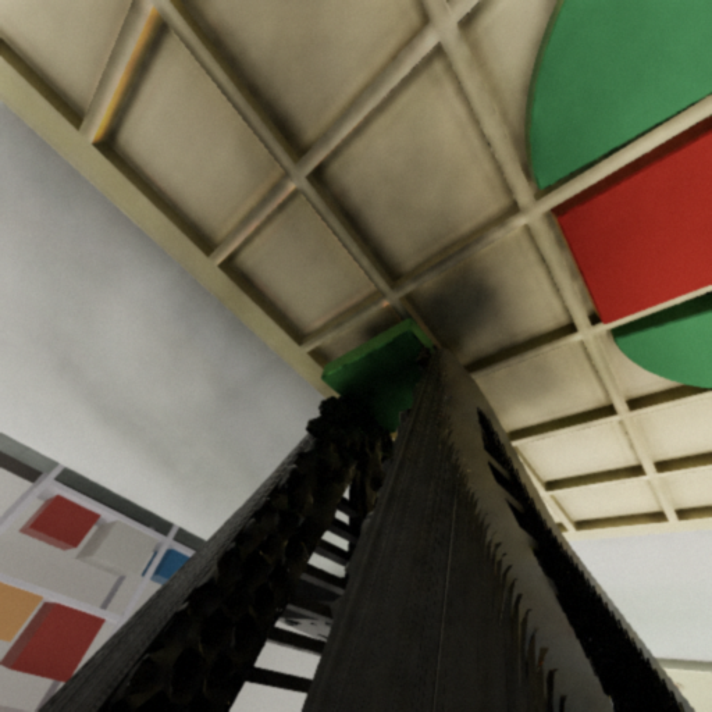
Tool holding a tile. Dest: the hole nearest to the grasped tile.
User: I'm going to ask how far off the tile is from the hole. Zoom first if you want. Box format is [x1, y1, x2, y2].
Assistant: [240, 210, 590, 560]
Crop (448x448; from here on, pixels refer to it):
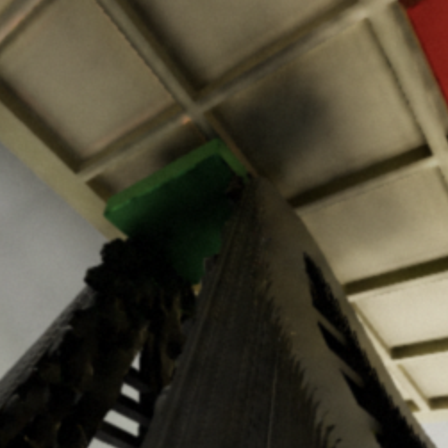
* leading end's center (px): (200, 213)
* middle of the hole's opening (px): (175, 200)
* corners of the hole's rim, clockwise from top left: (82, 181), (190, 119), (270, 219), (163, 259)
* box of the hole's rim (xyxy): [82, 119, 270, 259]
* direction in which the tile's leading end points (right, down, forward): [0.16, -0.66, 0.73]
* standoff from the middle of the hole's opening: 4.9 mm
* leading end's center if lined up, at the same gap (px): (171, 217)
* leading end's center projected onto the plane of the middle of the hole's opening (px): (203, 196)

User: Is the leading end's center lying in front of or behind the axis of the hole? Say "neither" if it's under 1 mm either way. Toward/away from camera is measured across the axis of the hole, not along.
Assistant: in front

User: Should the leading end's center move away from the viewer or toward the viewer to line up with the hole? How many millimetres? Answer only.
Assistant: 2.2 mm away
